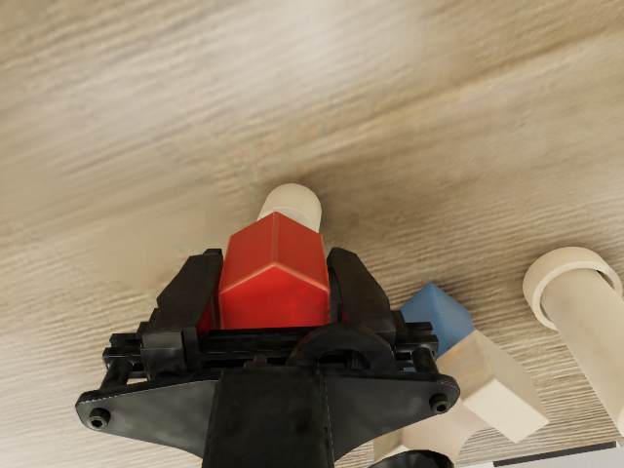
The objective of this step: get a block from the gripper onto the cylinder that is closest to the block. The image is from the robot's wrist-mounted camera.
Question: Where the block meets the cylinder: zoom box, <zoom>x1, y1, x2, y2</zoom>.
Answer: <zoom>220, 190, 390, 360</zoom>
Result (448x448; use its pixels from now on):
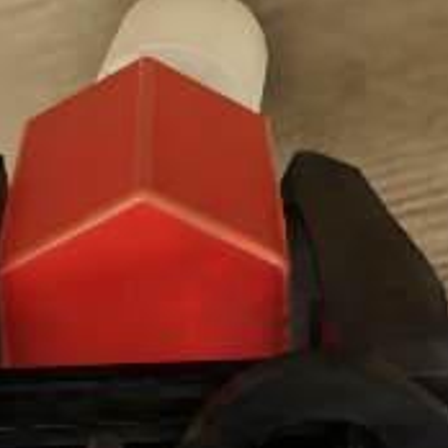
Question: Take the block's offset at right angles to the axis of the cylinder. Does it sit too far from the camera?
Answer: Yes.
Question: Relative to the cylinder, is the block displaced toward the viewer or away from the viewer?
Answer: Away from the viewer
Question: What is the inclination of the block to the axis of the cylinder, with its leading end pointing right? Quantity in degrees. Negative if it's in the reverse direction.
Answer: -8.2
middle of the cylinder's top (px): (170, 124)
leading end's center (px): (149, 179)
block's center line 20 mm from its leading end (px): (147, 250)
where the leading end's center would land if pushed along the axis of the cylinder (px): (159, 143)
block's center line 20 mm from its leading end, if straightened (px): (128, 246)
